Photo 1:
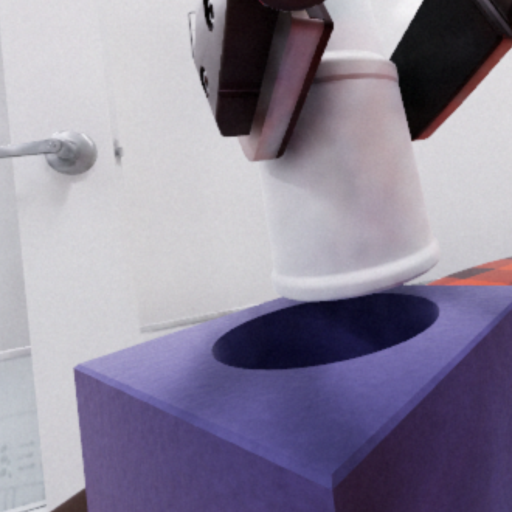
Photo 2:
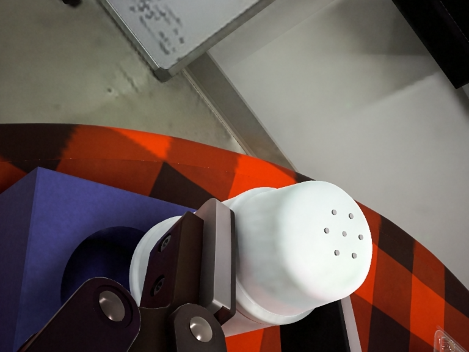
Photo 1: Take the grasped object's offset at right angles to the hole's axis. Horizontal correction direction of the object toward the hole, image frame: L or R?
L
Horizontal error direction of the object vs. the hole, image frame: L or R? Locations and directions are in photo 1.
R
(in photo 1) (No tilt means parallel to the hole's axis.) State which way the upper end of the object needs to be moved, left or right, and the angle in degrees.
Right, 3 degrees
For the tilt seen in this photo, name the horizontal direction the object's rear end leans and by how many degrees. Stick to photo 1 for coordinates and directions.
Left, 3°
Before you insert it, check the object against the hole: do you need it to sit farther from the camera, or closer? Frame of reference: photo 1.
Closer
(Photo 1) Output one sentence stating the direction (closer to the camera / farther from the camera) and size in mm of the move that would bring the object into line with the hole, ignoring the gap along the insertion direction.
Move it 17.5 mm closer to the camera.
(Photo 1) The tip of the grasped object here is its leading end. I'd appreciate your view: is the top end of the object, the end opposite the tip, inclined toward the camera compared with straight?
Yes
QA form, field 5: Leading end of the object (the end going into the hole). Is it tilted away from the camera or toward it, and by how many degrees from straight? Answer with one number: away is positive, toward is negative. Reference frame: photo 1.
8°
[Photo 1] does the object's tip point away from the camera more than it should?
yes
